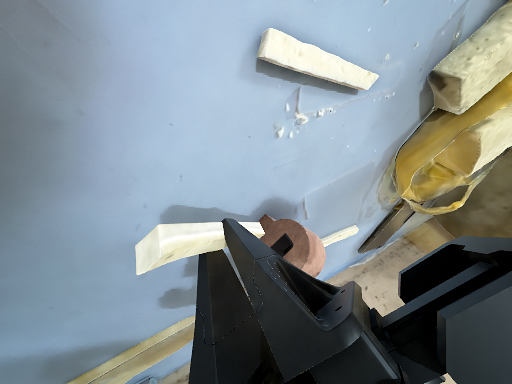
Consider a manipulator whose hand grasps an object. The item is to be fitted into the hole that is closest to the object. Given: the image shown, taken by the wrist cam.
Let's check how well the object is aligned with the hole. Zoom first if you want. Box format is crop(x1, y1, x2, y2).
crop(180, 190, 300, 310)
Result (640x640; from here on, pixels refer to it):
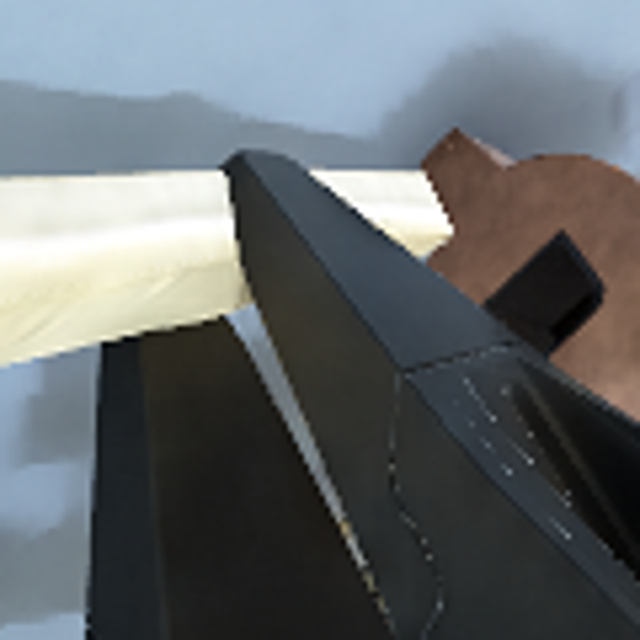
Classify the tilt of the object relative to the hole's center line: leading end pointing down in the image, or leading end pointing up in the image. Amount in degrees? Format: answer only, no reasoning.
up, 13°
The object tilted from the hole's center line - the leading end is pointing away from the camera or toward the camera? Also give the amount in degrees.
away, 17°
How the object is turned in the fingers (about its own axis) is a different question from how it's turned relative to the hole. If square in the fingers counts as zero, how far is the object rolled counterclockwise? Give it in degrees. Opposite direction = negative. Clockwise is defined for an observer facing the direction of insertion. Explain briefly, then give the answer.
Across its leading end, its midline runs from (387, 195) to (421, 259)
Square in the fingers, that would run from (384, 198) to (424, 256)
So it's rolled about 7° clockwise
=> -7
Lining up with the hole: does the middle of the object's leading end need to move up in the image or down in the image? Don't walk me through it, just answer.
down
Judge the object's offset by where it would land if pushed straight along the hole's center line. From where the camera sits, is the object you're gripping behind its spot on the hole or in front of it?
Behind
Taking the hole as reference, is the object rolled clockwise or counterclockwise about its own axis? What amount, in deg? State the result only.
clockwise, 12°
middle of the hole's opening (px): (541, 304)
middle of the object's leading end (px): (404, 227)
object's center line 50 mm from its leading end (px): (221, 253)
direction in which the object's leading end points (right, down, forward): [0.42, 0.13, 0.90]
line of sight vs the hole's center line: 31°
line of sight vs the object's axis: 25°
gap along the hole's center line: 35.9 mm
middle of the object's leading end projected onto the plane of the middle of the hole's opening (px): (519, 274)
